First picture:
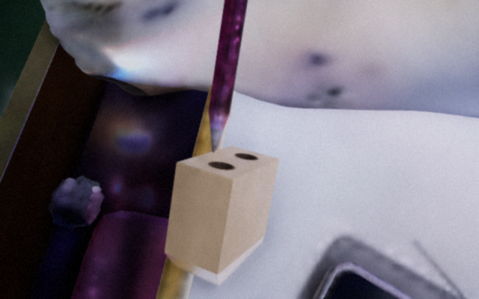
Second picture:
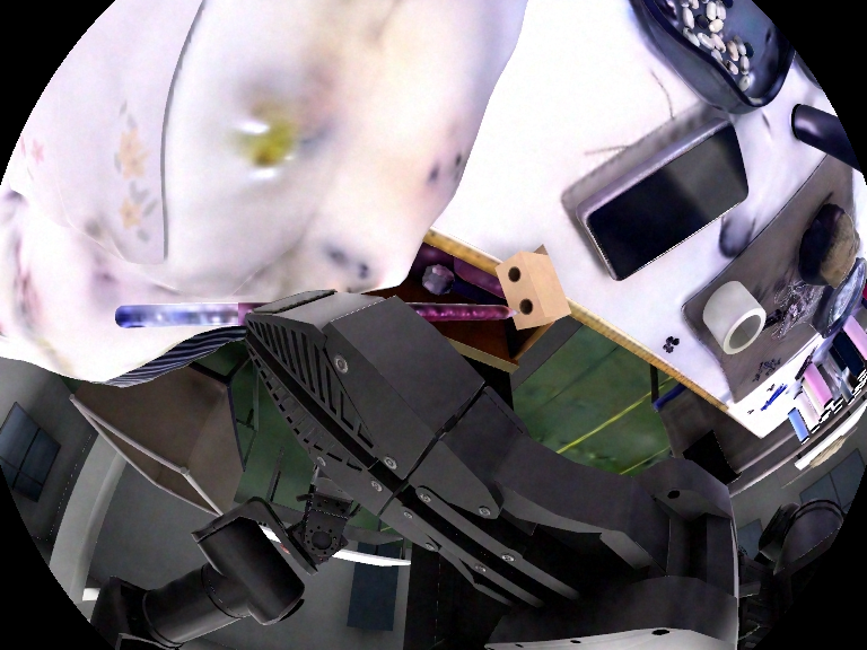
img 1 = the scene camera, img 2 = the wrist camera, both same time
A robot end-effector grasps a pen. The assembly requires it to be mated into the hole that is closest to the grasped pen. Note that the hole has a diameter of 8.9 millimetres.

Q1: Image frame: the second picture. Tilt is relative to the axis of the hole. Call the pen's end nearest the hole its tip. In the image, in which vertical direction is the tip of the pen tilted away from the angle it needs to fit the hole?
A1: Down
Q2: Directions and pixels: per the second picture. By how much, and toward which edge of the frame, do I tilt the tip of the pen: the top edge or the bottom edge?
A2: 4.2° toward the top edge
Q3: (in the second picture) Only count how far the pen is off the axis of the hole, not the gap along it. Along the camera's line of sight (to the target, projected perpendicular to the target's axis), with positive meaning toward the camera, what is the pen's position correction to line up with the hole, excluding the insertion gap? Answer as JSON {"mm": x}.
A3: {"mm": 2.3}
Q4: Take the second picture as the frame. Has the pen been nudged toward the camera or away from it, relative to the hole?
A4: Away from it
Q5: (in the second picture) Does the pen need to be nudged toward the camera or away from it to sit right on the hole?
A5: Toward it
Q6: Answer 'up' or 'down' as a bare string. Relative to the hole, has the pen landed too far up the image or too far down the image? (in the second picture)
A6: down
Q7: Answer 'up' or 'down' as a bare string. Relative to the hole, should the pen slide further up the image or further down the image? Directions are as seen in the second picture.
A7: up
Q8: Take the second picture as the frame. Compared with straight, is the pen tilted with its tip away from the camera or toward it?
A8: It's tilted with its tip toward the camera.
